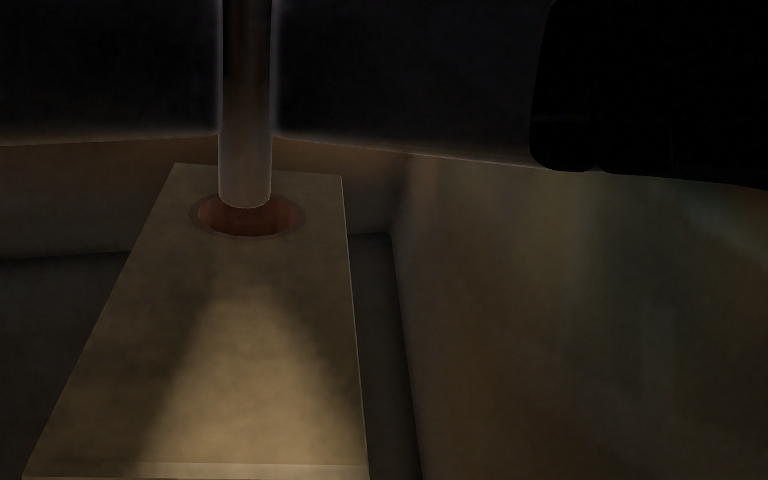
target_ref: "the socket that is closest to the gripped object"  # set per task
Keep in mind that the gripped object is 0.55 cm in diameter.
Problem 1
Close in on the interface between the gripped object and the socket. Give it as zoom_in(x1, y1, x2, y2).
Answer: zoom_in(70, 0, 460, 390)
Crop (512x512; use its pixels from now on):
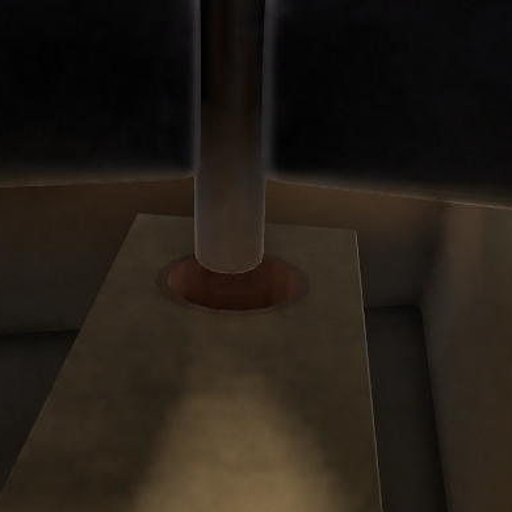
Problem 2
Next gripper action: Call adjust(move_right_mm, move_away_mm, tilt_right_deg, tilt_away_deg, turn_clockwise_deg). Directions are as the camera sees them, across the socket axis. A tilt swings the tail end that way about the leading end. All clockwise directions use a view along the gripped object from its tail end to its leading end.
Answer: adjust(0.4, 0.6, 1, 3, 0)
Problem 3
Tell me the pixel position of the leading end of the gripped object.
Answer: (229, 260)
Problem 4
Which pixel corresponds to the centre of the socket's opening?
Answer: (233, 280)
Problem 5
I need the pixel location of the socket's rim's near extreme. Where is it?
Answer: (233, 311)
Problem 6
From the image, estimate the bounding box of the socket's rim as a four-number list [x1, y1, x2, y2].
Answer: [167, 253, 297, 311]
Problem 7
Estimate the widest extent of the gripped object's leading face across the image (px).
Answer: 67 px
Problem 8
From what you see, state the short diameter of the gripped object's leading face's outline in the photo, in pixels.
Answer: 30 px
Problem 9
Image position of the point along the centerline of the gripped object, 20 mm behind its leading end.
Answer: (232, 15)
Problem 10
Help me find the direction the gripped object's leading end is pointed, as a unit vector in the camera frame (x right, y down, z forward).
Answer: [-0.12, 0.86, 0.50]
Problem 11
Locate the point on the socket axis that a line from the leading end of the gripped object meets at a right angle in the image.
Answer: (234, 258)
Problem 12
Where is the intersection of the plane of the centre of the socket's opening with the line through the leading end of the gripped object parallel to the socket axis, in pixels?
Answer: (229, 283)
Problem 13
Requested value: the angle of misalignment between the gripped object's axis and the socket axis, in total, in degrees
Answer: 3°
